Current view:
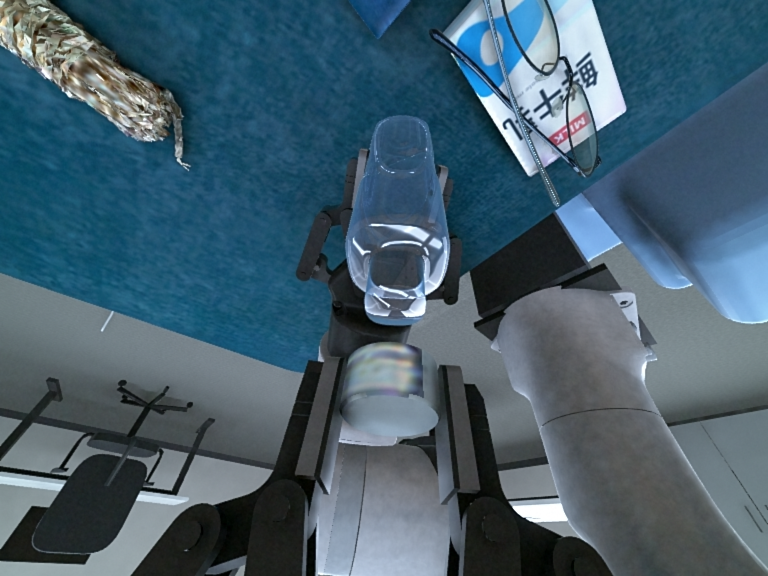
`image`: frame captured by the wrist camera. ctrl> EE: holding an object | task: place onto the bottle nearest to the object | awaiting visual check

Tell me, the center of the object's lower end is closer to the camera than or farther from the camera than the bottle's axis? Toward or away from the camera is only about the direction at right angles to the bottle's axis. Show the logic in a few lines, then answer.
Leading end at (392, 369), bottle at (394, 307)
Gap along the axis ≈ 24.3 mm
Pushed straight on, it lands at (394, 317)
Its miss has a component of 9.9 px farther from the camera
Scale that way ≈ 1.46 px/mm
Offset = 9.9 / 1.46 = 6.8 mm
So: farther
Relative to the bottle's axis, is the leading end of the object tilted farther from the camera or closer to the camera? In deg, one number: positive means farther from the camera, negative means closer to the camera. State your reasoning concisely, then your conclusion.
If it were straight, the object would be seen about 63° from end-on
It's seen about 60° from end-on
Its tail end leans 63 - 60 = 3° closer to the camera, so its leading end points farther from the camera
So: 3
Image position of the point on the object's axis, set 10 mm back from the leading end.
(391, 394)
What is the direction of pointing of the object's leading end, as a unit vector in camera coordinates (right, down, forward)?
[0.06, -0.69, 0.72]
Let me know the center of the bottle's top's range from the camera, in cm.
11.9 cm
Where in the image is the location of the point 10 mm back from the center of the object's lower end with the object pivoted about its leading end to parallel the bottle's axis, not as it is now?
(390, 395)
